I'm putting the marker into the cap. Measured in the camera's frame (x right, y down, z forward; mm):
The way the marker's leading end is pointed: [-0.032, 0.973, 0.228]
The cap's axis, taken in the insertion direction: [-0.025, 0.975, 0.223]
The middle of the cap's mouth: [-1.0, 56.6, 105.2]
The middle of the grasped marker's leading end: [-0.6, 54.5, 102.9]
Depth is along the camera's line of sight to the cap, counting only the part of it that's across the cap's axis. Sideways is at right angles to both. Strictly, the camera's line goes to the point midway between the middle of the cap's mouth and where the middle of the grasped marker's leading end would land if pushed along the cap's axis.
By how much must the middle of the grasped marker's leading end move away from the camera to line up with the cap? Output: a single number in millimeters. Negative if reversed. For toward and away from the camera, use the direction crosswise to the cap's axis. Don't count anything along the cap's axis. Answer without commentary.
+1.8
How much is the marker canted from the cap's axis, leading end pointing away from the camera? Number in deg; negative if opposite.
+0.3
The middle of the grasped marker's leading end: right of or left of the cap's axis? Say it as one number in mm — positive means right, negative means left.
+0.4
